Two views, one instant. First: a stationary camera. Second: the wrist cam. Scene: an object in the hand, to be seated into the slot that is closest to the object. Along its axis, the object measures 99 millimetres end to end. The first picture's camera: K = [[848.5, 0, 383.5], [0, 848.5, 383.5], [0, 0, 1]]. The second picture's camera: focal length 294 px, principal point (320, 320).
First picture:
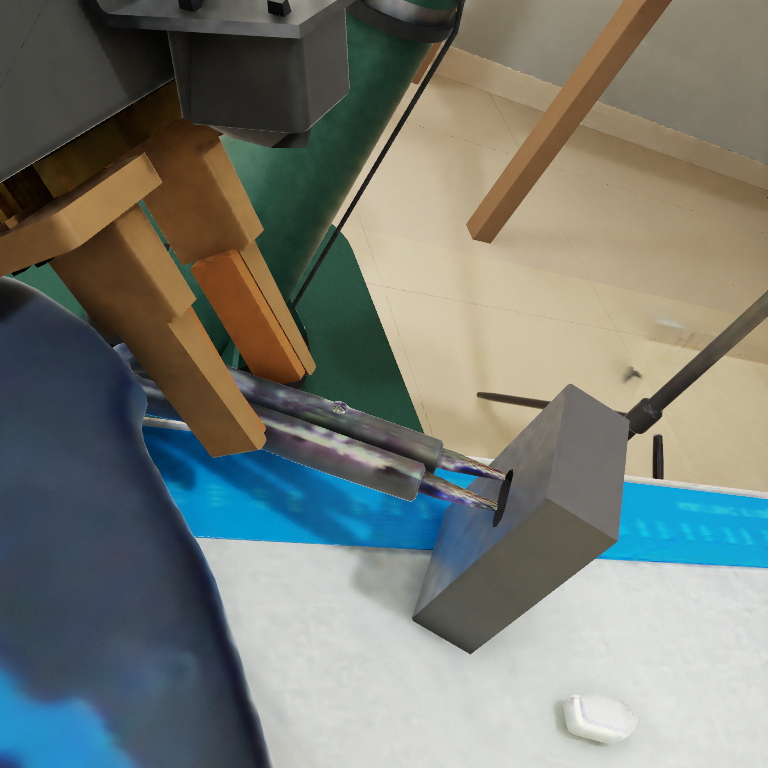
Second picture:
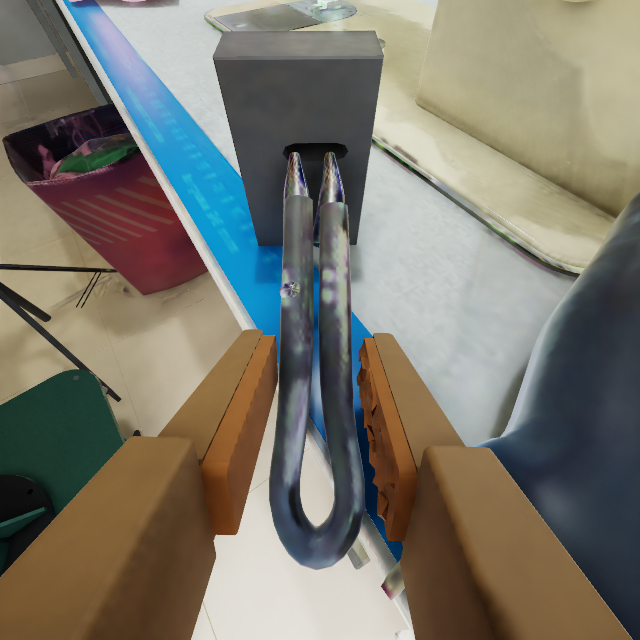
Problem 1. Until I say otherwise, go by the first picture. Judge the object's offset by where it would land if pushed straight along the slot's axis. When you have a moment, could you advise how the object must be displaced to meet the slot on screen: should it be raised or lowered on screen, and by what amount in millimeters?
Lowered, 0.9 mm
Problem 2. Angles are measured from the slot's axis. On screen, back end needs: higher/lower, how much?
Higher, 13°
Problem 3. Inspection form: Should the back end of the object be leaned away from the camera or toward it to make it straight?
The back end should be leaned 13° toward the camera.
